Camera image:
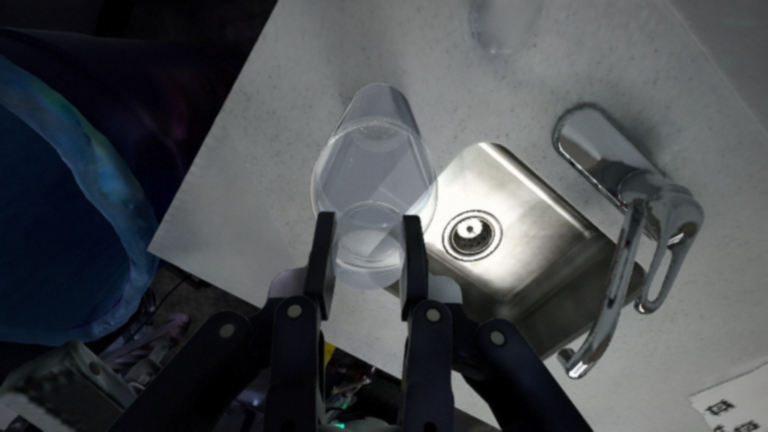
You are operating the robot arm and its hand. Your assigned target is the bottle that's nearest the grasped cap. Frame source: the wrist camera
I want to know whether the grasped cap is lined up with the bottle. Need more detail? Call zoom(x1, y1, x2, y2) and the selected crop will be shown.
zoom(290, 160, 430, 300)
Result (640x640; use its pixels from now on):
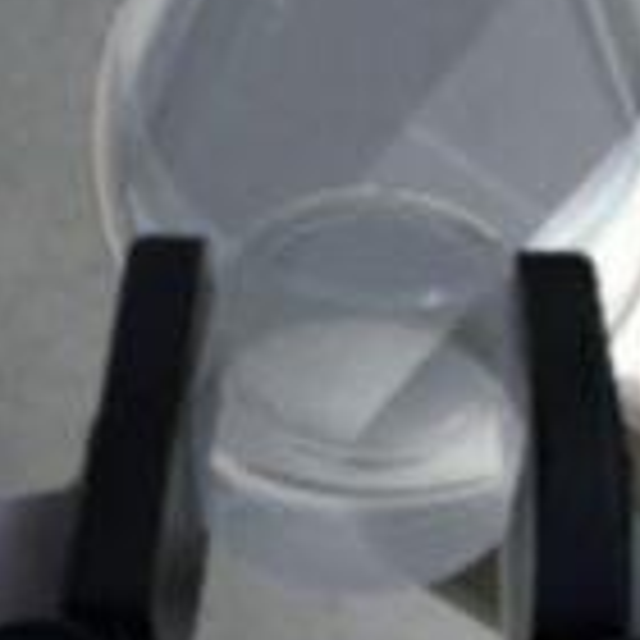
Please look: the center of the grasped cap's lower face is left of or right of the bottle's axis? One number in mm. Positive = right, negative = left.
-0.8
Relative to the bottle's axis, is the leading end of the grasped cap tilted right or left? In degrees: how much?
left, 1°
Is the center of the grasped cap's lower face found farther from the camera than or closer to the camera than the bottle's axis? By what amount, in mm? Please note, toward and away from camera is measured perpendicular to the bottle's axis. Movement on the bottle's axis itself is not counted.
closer, 1.7 mm
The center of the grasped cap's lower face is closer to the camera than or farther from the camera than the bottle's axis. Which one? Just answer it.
closer
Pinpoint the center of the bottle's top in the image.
x=371, y=357
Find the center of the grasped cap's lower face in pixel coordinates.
x=363, y=346
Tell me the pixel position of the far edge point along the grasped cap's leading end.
x=354, y=473
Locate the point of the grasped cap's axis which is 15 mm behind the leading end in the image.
x=359, y=445
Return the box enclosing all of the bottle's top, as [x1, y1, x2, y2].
[194, 199, 547, 498]
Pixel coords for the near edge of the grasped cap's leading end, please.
x=373, y=206
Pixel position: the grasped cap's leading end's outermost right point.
x=522, y=356
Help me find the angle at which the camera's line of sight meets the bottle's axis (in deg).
32°
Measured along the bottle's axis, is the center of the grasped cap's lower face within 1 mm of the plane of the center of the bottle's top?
yes
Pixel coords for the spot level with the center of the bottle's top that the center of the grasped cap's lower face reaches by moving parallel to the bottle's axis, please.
x=363, y=341
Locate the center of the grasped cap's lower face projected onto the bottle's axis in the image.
x=371, y=363
